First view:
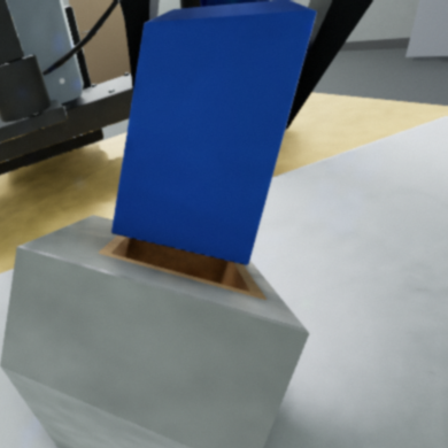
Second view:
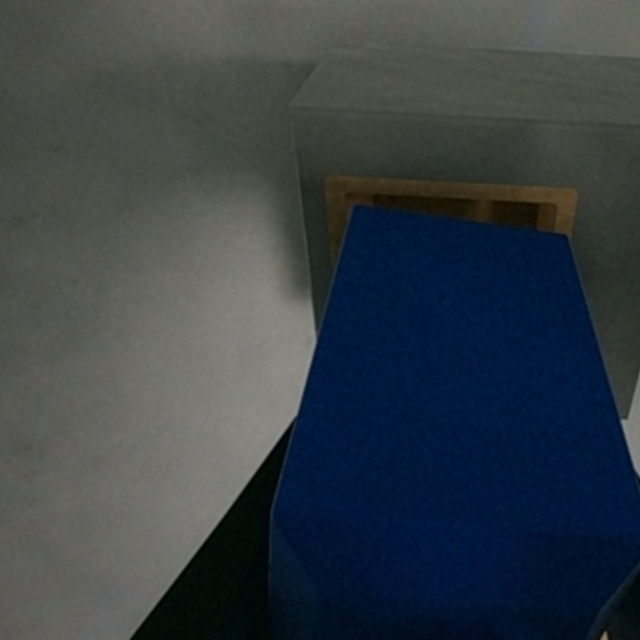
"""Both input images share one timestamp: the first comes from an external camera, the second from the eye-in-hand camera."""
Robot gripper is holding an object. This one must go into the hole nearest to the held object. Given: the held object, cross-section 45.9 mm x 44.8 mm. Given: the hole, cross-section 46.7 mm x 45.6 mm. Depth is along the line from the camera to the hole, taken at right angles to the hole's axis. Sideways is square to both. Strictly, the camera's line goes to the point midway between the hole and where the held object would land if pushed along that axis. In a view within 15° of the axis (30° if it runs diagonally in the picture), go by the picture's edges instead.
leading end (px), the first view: (182,237)
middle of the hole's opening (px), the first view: (177,255)
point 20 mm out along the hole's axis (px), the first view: (190,207)
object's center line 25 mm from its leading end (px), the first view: (195,174)
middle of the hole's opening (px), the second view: (448,281)
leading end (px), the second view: (446,302)
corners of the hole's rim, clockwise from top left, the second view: (343,192), (558,203), (537,357), (355,348)
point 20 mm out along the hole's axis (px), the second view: (443,339)
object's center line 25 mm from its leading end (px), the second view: (445,382)
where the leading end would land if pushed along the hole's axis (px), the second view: (448,281)
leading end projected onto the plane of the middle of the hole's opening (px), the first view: (177,255)
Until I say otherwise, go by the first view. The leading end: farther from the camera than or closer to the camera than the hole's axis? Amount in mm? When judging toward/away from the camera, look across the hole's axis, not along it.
0.1 mm closer
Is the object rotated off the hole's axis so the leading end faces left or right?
right
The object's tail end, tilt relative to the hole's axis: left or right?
left
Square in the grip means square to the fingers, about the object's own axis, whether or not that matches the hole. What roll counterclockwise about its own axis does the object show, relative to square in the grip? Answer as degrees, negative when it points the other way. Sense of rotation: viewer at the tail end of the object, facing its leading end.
-8.5
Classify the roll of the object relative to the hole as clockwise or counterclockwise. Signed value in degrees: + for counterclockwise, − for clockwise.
-7.9
